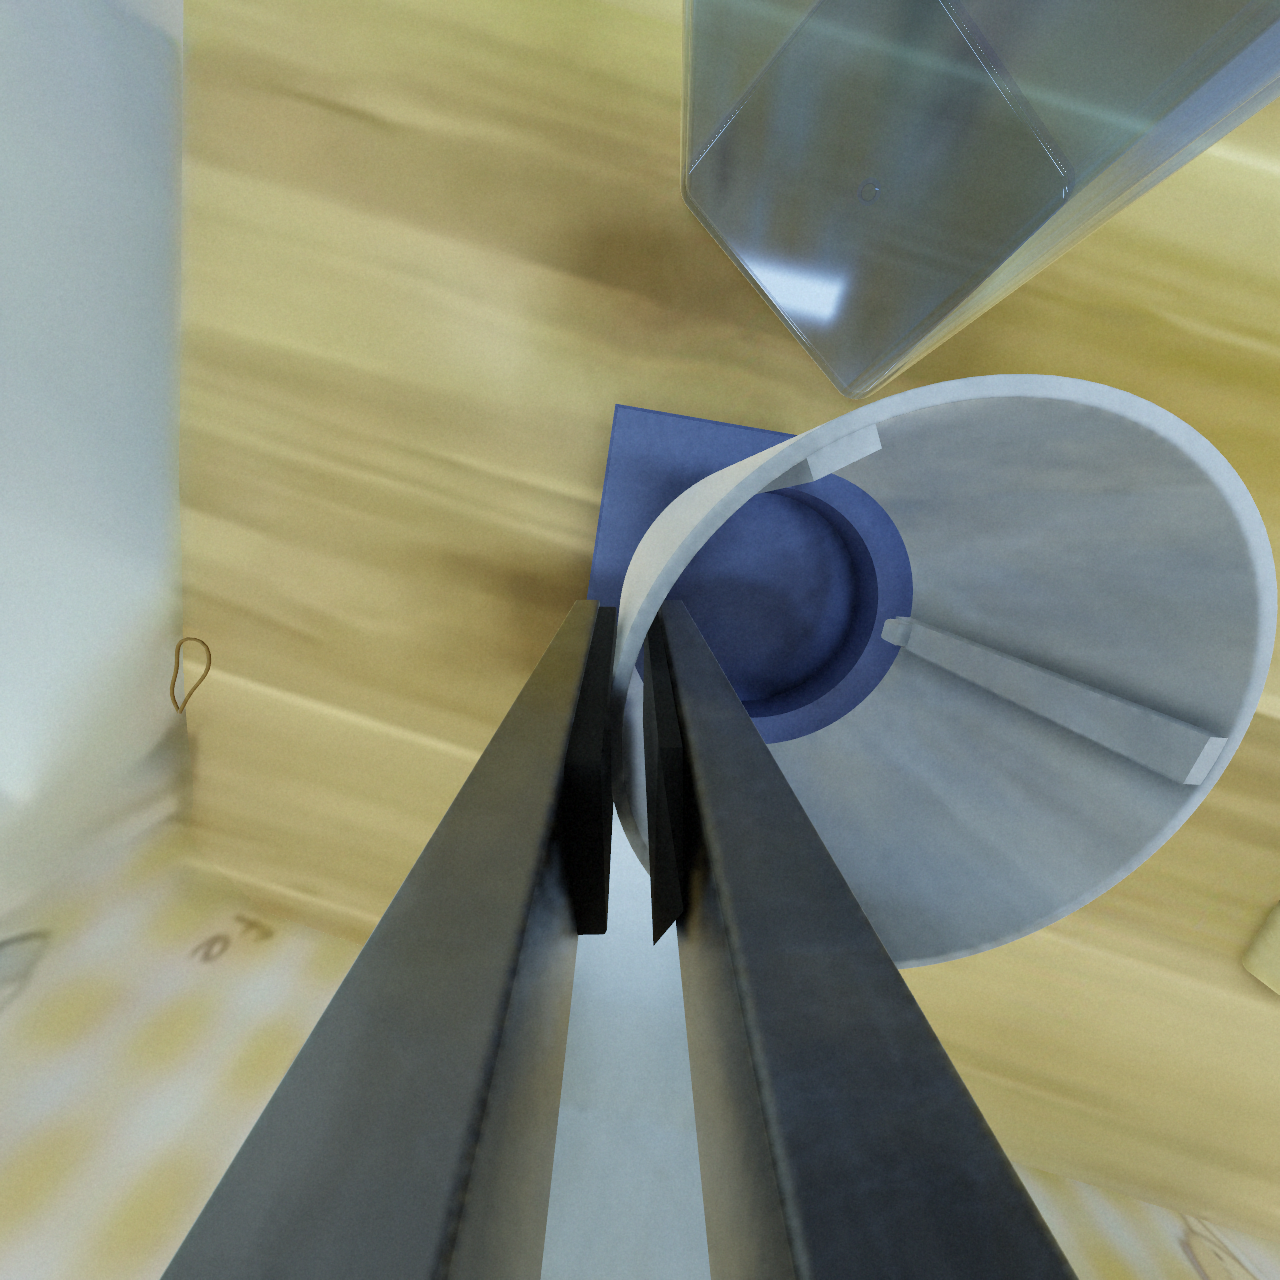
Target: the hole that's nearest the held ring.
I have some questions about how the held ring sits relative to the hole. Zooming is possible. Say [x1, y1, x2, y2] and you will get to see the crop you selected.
[500, 350, 990, 840]
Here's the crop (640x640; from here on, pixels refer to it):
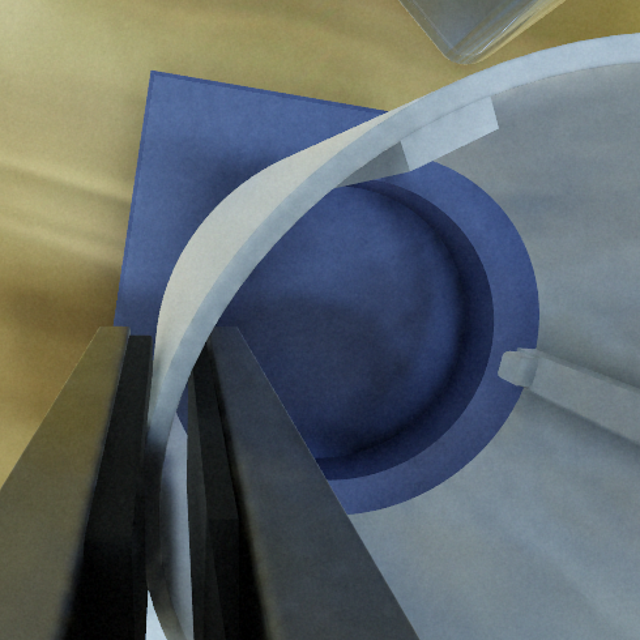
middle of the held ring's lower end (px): (351, 352)
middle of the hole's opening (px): (334, 339)
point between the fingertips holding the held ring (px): (168, 408)
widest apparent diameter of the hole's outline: 316 px
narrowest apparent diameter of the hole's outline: 297 px
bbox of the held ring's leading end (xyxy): [156, 139, 548, 522]
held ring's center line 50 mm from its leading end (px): (488, 460)
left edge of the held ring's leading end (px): (155, 355)
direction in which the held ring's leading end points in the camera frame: [-0.02, -0.31, 0.95]
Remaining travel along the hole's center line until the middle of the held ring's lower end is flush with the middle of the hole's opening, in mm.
Can't tell exactly when looking along the axis: about 26 to 42 mm. A side view would help.
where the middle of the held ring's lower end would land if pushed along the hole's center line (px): (321, 329)
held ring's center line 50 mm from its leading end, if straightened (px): (450, 430)
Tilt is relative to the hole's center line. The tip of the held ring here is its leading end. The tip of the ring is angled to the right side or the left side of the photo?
It is angled to the left side.
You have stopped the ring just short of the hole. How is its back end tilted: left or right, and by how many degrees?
Right, 5.8°
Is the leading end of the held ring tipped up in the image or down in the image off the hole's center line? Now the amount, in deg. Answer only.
up, 4.4 degrees
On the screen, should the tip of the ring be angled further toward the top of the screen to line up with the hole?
No
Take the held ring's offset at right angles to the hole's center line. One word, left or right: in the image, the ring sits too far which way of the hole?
left
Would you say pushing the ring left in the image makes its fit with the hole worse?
Yes
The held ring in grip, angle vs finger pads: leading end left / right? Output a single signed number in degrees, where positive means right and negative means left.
0.0
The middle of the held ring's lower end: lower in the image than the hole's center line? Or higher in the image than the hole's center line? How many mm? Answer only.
higher, 3 mm
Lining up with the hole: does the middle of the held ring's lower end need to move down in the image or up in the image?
down
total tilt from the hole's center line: 7.3 degrees
